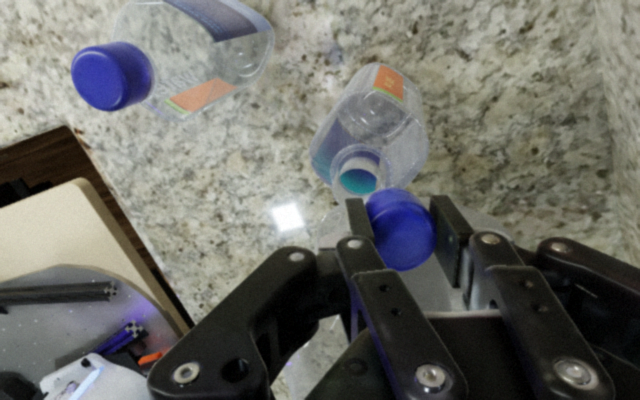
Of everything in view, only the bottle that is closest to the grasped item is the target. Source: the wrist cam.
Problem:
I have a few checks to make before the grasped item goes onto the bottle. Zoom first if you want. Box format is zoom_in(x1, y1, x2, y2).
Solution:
zoom_in(300, 90, 510, 300)
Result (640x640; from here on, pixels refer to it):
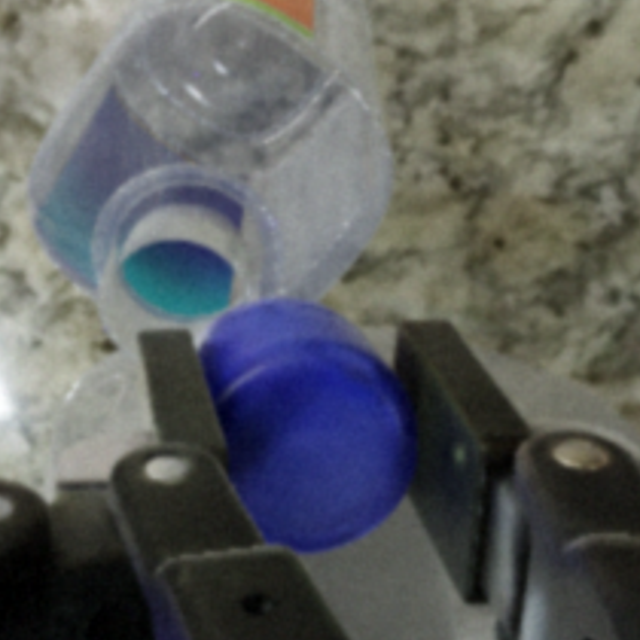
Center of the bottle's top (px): (176, 303)
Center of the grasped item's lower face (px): (276, 398)
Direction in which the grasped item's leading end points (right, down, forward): [-0.01, -0.27, 0.96]
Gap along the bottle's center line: 14.6 mm
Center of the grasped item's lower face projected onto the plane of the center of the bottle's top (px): (279, 352)
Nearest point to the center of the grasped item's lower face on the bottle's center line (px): (165, 345)

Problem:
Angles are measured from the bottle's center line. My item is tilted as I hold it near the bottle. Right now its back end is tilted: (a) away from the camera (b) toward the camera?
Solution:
b

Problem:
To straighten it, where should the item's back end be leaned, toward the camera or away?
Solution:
It should be leaned away from the camera.

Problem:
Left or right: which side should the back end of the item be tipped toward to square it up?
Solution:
Left

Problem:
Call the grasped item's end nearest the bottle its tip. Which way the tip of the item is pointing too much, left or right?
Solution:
It points too much to the left.

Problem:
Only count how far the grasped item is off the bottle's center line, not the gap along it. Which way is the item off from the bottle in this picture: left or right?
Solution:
right

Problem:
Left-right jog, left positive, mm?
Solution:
17.1 mm

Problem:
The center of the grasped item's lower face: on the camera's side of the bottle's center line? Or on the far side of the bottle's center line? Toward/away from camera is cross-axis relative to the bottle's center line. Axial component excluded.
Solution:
Far side

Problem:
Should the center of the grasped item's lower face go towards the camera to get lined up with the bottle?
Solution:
Yes
